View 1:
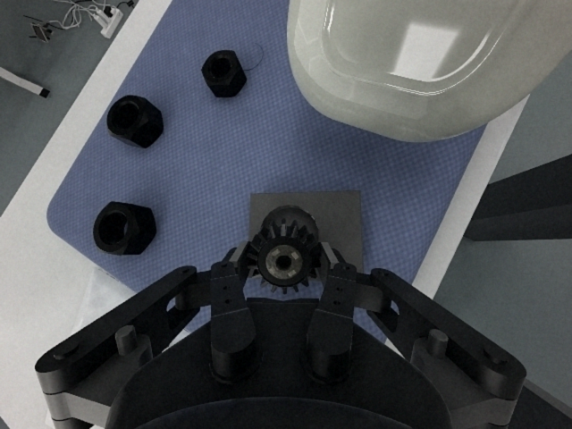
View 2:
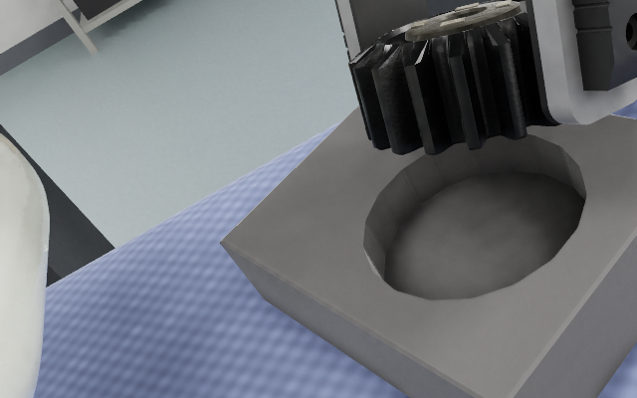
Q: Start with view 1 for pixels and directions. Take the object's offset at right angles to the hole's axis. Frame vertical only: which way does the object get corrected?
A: Toward the top
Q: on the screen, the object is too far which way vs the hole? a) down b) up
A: a
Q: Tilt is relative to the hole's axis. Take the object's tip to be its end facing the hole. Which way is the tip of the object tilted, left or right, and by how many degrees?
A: Left, 9.2 degrees
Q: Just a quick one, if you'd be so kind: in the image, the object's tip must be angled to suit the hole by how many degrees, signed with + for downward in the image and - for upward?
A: +19.9°
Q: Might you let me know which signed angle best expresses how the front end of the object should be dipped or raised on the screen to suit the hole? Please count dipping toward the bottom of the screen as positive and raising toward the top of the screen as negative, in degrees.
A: +19.9°
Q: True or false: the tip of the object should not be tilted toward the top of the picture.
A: True
